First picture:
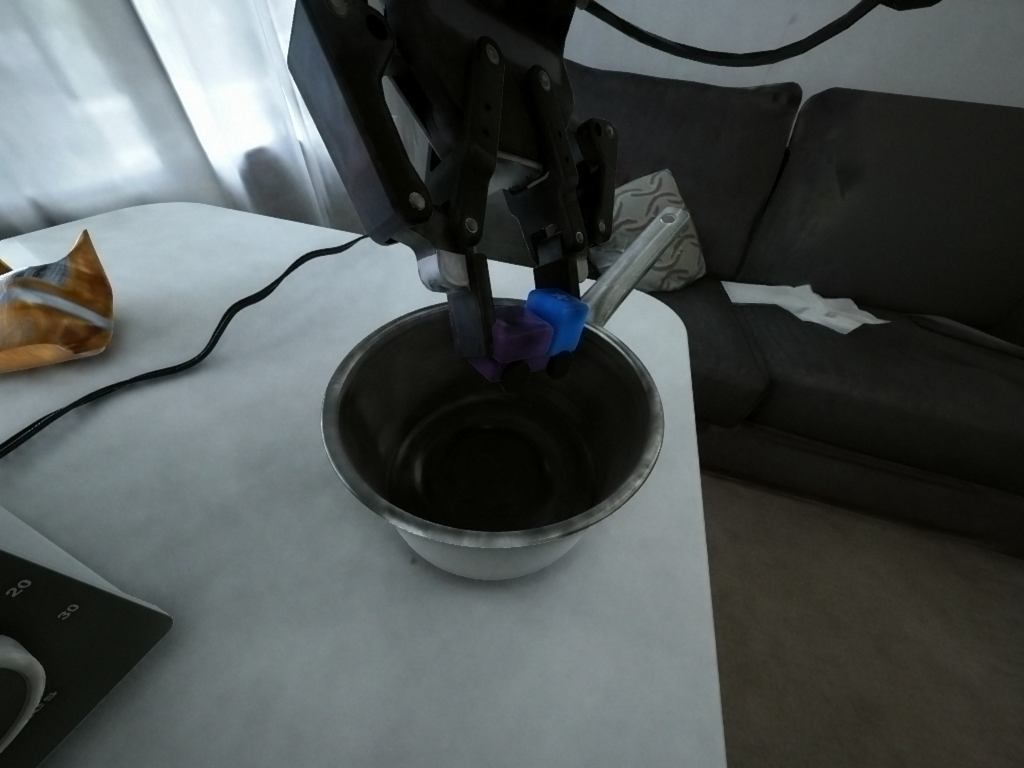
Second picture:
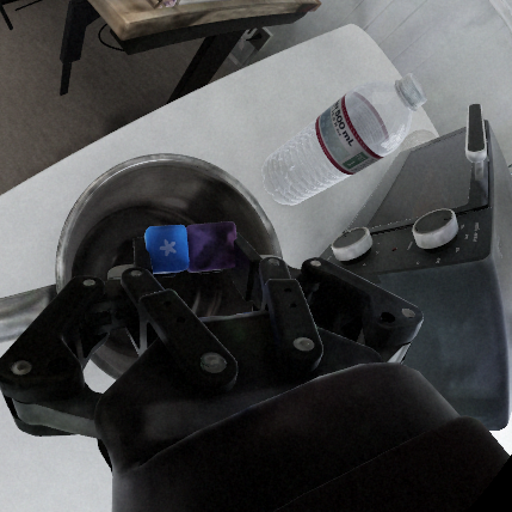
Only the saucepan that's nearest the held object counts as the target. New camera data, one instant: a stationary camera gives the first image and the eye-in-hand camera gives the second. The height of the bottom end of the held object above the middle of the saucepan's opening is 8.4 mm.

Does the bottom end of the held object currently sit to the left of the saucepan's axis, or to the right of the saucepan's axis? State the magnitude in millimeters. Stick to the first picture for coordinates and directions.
right, 10 mm
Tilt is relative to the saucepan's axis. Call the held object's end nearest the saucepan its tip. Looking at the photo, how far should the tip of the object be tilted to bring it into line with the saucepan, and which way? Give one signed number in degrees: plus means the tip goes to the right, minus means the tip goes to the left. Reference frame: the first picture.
9°
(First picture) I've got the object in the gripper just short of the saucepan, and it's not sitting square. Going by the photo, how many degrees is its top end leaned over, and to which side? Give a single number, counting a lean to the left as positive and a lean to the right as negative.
-9°
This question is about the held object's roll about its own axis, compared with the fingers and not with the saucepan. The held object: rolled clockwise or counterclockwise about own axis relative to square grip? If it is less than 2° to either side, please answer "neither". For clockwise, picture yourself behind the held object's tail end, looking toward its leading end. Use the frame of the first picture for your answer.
neither
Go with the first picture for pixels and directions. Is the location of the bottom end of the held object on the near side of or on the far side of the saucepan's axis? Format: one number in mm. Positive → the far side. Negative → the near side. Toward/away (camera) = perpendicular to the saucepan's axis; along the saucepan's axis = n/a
-3
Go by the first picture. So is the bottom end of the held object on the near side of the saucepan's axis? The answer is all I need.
yes
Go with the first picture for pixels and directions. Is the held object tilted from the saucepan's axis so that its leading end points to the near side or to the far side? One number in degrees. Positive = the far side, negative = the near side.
-11
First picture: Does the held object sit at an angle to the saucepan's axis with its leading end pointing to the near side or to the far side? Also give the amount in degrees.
near side, 11°
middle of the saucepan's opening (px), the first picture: (497, 379)
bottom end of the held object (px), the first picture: (519, 371)
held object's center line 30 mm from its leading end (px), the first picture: (536, 310)
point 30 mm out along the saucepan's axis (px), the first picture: (499, 327)
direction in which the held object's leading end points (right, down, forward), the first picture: [-0.22, 0.81, 0.54]
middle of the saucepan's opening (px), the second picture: (187, 269)
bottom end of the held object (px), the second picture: (183, 253)
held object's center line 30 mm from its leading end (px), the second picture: (193, 245)
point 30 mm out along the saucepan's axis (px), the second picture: (210, 262)
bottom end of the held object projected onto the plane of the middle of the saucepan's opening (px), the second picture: (177, 255)
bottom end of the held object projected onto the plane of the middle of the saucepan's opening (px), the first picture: (518, 385)
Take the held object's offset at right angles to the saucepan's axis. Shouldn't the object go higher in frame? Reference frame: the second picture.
No
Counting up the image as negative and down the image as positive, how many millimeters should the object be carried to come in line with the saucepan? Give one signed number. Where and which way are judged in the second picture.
+10 mm
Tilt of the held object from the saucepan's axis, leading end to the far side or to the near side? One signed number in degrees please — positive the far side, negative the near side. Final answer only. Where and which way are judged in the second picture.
14
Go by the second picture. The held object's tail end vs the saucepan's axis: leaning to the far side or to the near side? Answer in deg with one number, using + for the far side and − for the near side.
-14
